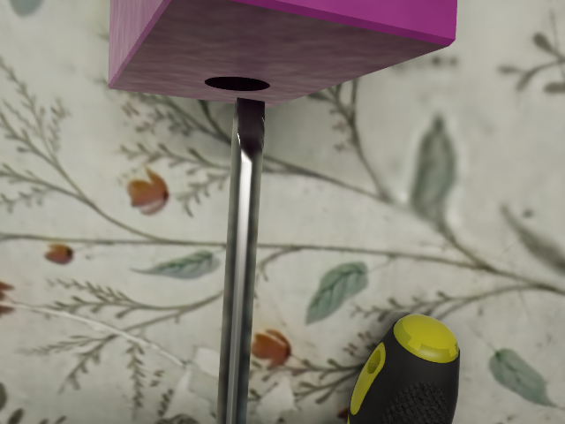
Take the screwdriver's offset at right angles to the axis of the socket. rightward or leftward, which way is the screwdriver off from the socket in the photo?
rightward
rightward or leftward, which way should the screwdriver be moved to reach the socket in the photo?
leftward
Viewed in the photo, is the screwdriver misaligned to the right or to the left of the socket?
Right
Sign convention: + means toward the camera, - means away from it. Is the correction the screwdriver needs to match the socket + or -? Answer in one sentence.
The correction is -.
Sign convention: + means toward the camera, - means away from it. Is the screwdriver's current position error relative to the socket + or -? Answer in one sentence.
The error is +.
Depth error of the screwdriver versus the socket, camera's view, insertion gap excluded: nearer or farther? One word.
nearer
